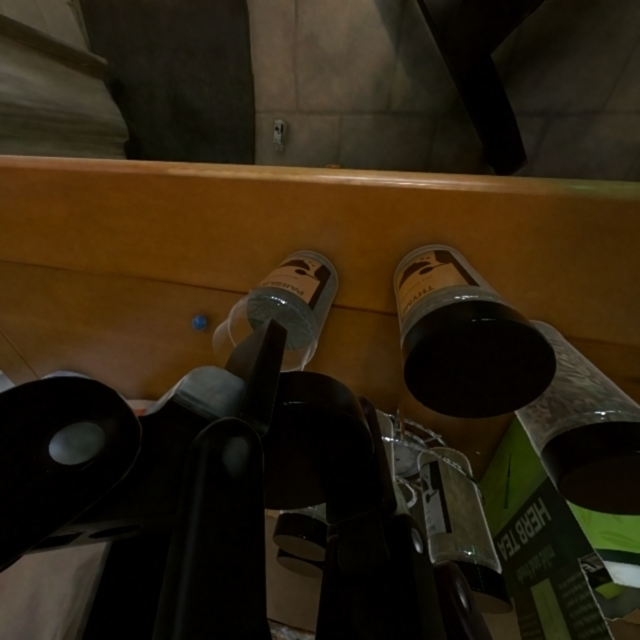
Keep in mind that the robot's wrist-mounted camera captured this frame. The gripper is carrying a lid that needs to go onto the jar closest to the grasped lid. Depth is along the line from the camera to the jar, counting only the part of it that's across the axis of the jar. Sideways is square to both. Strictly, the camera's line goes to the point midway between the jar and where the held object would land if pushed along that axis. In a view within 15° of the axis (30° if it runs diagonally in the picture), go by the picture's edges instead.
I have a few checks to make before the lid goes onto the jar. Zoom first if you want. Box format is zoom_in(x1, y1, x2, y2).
zoom_in(130, 230, 500, 600)
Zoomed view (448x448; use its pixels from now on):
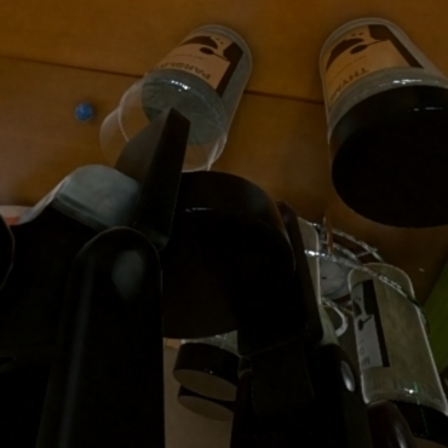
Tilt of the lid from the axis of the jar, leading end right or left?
left
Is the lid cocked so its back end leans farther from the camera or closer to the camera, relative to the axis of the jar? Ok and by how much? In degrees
closer, 14°
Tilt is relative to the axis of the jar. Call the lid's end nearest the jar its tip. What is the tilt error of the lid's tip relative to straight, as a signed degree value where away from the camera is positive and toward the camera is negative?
+14°
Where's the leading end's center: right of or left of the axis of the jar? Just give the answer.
right
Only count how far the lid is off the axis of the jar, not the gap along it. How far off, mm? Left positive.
-24 mm
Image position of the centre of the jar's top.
[168, 131]
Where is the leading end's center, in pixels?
[199, 238]
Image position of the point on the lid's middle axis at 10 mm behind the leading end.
[200, 273]
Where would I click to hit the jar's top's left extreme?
[117, 106]
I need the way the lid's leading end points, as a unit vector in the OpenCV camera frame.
[-0.12, -0.42, 0.90]
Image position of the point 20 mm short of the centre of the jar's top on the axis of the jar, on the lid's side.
[145, 166]
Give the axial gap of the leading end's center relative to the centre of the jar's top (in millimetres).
39 mm
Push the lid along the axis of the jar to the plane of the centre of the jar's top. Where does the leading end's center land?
[230, 147]
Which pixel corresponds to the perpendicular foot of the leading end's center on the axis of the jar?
[113, 213]
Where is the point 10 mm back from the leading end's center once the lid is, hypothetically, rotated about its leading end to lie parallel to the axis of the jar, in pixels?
[187, 276]
